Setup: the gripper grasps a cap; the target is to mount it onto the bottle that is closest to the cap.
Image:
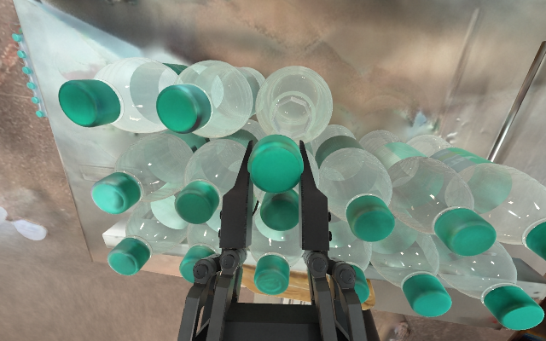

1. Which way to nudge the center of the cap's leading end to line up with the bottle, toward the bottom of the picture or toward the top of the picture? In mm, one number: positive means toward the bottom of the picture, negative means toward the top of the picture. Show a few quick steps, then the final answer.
Leading end at (276, 159), bottle at (291, 119)
Gap along the axis ≈ 13.0 mm
Pushed straight on, it lands at (278, 152)
Its miss has a component of 32.9 px toward the bottom of the picture
Scale that way ≈ 1.53 px/mm
Offset = 32.9 / 1.53 = 21.5 mm
Answer: -21.5
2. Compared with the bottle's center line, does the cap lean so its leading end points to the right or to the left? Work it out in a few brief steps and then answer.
Leading end at (276, 159)
10 mm back along its center line: (275, 165)
If it were straight, that would be at (274, 165)
The difference has a component of 1.0 px to the right
At about 1.76 px/mm, that's 1.0 / 1.76 = 0.6 mm
Its rear end leans asin(0.6 / 10) = 3° that way, so its leading end points to the left
Answer: left
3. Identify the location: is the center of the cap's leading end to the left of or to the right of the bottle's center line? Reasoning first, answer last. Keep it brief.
Leading end at (276, 159), bottle at (291, 119)
Gap along the axis ≈ 13.0 mm
Pushed straight on, it lands at (278, 152)
Its miss has a component of 12.8 px to the left
Scale that way ≈ 1.56 px/mm
Offset = 12.8 / 1.56 = 8.2 mm
Answer: left
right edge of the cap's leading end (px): (301, 159)
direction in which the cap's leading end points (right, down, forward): [0.04, -0.39, 0.92]
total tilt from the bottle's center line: 3°
